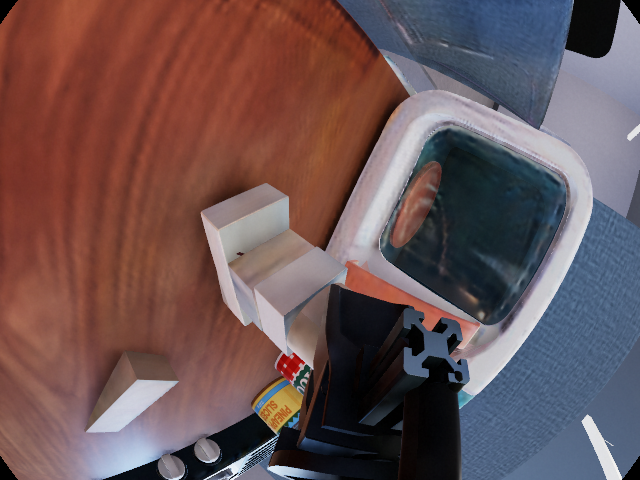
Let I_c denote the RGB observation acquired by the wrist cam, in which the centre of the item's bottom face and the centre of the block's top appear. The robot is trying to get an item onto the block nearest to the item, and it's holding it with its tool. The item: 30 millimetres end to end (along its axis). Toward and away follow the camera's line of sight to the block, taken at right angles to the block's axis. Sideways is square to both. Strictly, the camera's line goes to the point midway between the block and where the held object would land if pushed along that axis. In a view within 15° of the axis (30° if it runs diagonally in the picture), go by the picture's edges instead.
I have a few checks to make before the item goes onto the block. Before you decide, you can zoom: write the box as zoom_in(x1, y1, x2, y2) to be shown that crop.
zoom_in(250, 250, 410, 410)
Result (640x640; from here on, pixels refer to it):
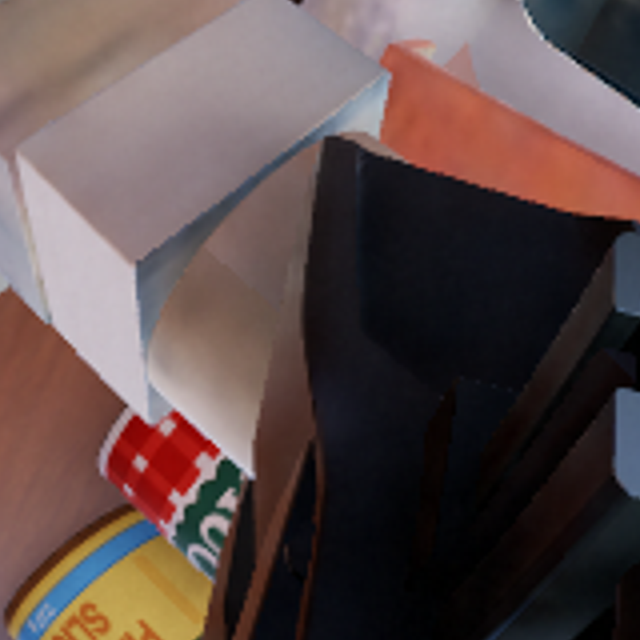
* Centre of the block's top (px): [266, 264]
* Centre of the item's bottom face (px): [268, 265]
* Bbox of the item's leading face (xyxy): [144, 128, 377, 390]
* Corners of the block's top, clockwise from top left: [133, 267], [395, 69], [355, 259], [150, 430]
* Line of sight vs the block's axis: 69.8 deg
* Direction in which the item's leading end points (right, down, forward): [-0.72, -0.49, 0.49]
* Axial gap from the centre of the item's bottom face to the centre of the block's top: 1.1 mm
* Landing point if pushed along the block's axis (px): [259, 257]
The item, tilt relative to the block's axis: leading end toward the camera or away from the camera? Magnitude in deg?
Toward, 0.6 deg
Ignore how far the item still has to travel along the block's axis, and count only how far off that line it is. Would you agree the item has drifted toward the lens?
Yes
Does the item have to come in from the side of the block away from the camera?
No
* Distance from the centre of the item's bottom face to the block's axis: 2.5 mm
